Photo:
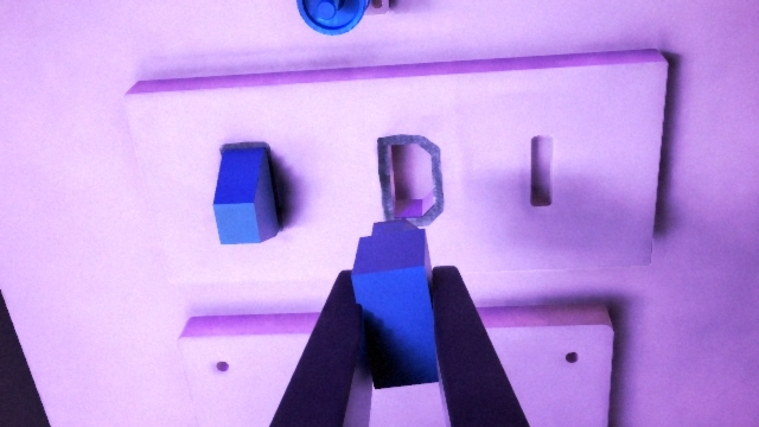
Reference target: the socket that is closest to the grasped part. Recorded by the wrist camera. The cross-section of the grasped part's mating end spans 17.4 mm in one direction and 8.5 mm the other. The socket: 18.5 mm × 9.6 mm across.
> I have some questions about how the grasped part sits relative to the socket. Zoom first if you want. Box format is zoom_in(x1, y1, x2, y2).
zoom_in(160, 20, 550, 410)
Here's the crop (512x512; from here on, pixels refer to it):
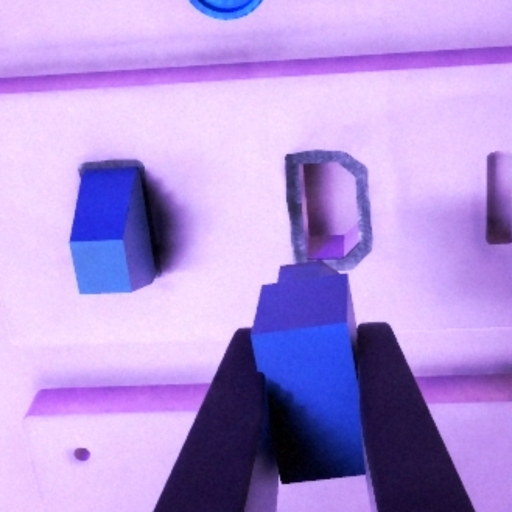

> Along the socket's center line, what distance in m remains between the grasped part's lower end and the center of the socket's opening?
0.0343 m

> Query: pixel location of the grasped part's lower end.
[319, 317]

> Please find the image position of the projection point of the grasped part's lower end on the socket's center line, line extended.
[322, 316]

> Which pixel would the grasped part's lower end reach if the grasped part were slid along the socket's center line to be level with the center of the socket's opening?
[327, 213]

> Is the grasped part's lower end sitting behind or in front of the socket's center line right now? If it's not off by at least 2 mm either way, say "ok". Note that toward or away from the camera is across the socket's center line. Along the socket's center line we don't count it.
ok

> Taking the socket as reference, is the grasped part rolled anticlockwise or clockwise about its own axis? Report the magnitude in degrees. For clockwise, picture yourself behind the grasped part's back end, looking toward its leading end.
Anticlockwise, 5.5°

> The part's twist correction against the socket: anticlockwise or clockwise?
The twist correction is clockwise.

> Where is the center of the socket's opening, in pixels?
[329, 212]

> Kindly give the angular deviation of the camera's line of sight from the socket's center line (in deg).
25.6°

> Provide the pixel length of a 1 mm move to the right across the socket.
5.8

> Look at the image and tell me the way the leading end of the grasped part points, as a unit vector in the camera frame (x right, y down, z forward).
[0.06, -0.36, 0.93]

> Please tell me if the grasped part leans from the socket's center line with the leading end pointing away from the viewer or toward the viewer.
Away

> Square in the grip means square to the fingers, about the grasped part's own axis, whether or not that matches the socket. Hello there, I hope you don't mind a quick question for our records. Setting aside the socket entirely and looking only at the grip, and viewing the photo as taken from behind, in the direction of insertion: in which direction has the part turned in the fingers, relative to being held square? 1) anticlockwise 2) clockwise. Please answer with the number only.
1

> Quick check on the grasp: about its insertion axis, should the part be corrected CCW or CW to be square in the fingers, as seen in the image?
CW
